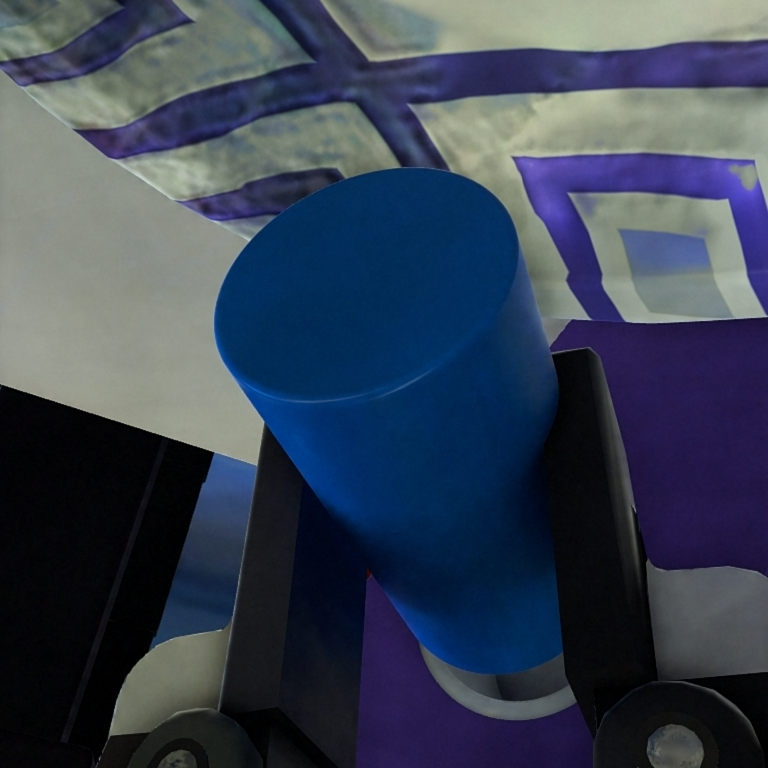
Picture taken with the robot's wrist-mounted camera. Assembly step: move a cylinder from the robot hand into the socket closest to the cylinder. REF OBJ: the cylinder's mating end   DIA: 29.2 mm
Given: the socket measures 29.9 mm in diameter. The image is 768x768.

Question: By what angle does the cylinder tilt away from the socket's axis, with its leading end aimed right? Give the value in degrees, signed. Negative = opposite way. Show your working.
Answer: Leading end at (500, 573)
50 mm back along its center line: (390, 343)
If it were straight, that would be at (315, 387)
The difference has a component of 74.5 px right
At about 9.29 px/mm, that's 74.5 / 9.29 = 8.0 mm
Its back end leans asin(8.0 / 50) = 9° that way, so its leading end points left
=> -9
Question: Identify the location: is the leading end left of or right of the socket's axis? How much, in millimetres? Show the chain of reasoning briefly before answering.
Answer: Leading end at (500, 573), socket at (519, 602)
Gap along the axis ≈ 16.2 mm
Pushed straight in, it lands at (539, 613)
Its miss has a component of 19.3 px right
Scale that way ≈ 6.34 px/mm
Offset = 19.3 / 6.34 = 3.0 mm
=> right, 3.0 mm
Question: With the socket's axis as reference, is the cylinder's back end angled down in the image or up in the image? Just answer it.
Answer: up
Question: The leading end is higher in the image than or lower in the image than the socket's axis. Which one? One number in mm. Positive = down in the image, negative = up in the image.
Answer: +2.3
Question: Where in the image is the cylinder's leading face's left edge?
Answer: (400, 585)
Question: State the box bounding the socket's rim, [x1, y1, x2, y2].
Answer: [431, 513, 615, 700]
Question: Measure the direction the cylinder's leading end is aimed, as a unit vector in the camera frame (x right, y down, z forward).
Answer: [0.31, 0.60, 0.73]
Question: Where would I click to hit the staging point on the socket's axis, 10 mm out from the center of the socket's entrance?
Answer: (495, 578)
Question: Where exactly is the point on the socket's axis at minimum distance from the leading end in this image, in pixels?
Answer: (479, 562)
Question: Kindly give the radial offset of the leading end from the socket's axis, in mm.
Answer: 3.8 mm
